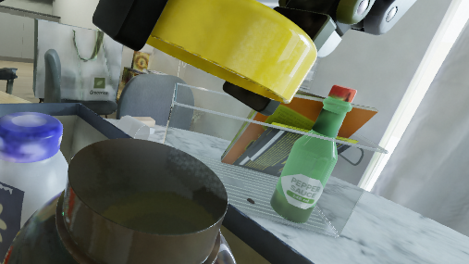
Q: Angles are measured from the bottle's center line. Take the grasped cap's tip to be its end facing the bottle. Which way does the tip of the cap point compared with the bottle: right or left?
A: Left
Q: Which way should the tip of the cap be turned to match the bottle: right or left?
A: Right
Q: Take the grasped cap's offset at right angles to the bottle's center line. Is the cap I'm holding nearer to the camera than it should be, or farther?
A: It's farther than it should be.
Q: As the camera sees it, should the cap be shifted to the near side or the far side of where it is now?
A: the near side
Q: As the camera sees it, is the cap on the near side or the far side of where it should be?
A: the far side
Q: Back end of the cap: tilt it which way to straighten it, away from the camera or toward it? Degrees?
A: Toward the camera, 7°
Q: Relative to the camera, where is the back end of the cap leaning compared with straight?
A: Away from the camera
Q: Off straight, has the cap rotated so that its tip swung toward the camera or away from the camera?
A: Toward the camera
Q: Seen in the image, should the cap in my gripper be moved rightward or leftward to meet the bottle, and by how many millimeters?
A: Leftward, 6.5 mm
